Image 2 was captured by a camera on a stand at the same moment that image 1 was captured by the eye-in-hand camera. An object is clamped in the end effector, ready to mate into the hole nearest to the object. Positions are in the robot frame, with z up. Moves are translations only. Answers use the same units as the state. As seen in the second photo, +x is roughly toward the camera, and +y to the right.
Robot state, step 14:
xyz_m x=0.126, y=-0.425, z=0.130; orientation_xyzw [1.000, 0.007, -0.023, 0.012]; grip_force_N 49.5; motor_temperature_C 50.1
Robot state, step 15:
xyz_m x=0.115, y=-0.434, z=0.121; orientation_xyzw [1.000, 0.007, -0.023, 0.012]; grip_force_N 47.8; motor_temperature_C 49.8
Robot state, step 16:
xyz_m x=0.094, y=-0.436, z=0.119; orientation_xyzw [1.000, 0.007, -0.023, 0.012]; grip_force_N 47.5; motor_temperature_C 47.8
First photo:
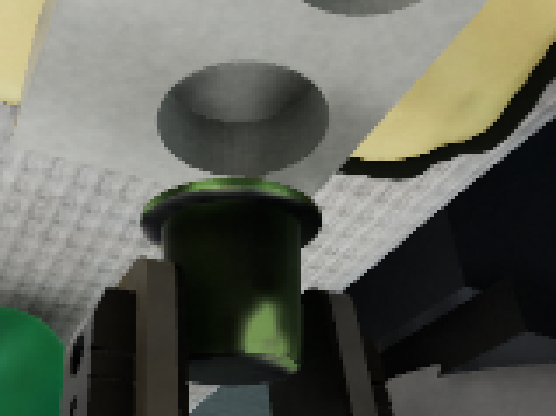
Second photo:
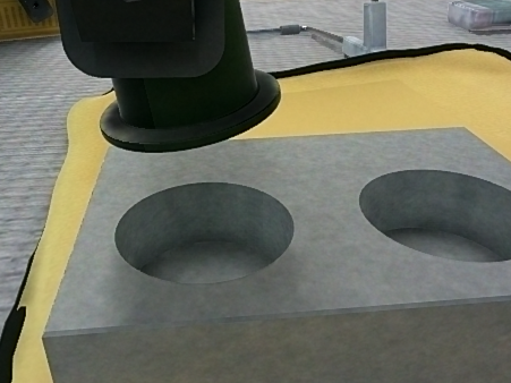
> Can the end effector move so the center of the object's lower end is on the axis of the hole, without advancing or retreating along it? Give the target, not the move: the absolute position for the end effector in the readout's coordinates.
x=0.097, y=-0.435, z=0.119

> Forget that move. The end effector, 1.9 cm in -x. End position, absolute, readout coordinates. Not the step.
x=0.075, y=-0.436, z=0.119

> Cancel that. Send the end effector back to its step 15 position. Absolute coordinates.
x=0.115, y=-0.434, z=0.121
